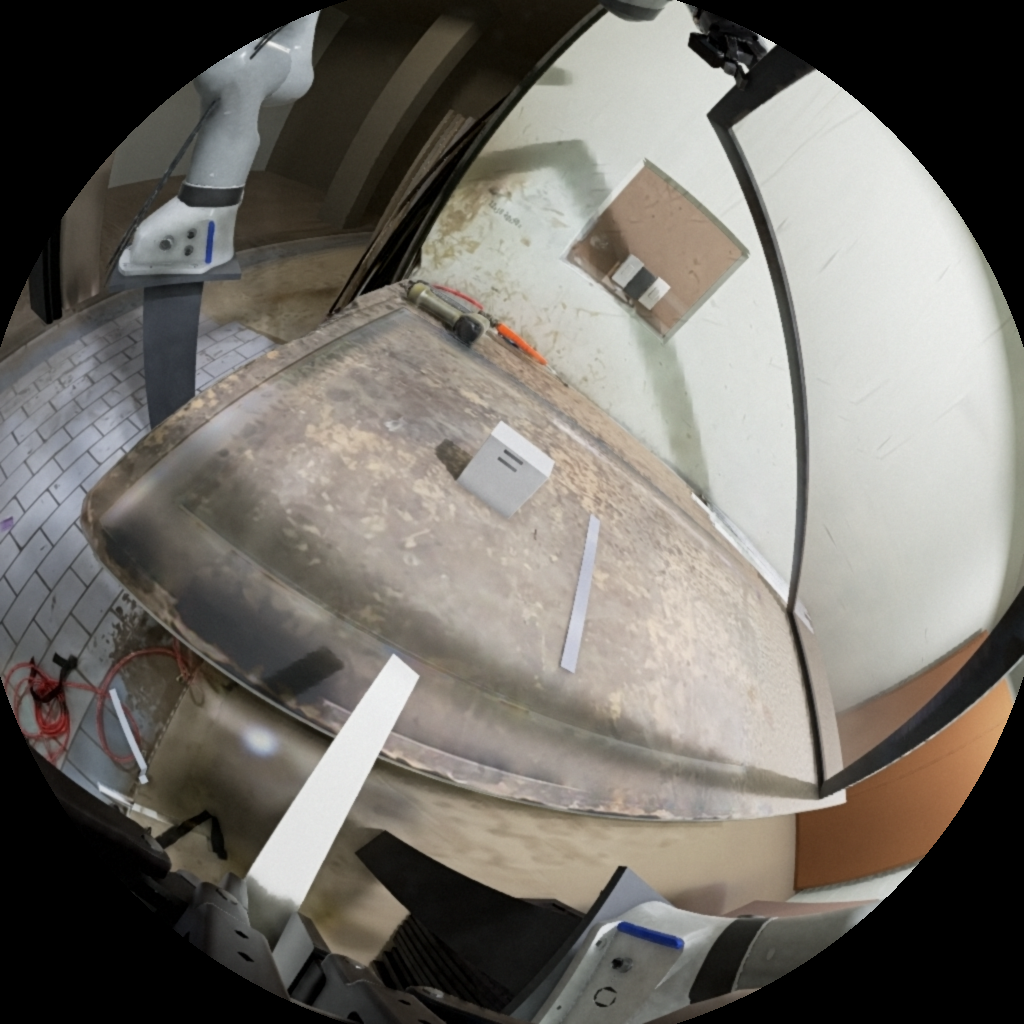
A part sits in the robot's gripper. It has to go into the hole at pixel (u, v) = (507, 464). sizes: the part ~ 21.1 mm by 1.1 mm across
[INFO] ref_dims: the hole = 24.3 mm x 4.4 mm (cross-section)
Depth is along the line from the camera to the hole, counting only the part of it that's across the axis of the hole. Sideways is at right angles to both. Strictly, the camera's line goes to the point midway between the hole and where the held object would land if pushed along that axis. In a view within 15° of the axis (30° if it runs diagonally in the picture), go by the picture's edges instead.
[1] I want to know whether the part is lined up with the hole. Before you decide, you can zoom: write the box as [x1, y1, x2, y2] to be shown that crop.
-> [270, 340, 750, 820]
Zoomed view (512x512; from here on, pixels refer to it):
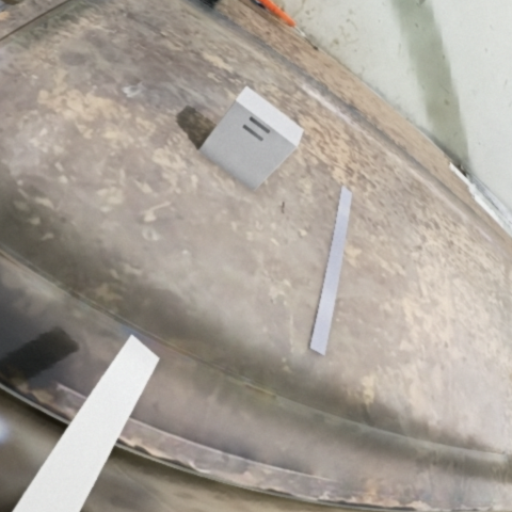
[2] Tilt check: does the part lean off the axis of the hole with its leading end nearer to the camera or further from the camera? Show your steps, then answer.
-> If it were straight, the part would be seen about 69° from end-on
It's seen about 39° from end-on
Its tail end leans 69 - 39 = 30° nearer to the camera, so its leading end points further from the camera
=> further
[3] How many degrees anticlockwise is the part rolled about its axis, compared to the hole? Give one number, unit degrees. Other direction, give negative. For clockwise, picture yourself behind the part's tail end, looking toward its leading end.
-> -5
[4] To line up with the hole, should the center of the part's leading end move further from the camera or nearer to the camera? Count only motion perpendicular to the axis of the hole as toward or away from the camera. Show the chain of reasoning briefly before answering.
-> Leading end at (145, 346), hole at (252, 132)
Gap along the axis ≈ 250.1 mm
Pushed straight in, it lands at (263, 126)
Its miss has a component of 10.8 px nearer to the camera
Scale that way ≈ 0.82 px/mm
Offset = 10.8 / 0.82 = 13.2 mm
=> further
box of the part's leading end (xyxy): [130, 334, 159, 359]
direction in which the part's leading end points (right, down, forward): [0.07, -0.17, 0.98]
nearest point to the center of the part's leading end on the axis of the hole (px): (132, 348)
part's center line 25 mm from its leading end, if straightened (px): (126, 383)
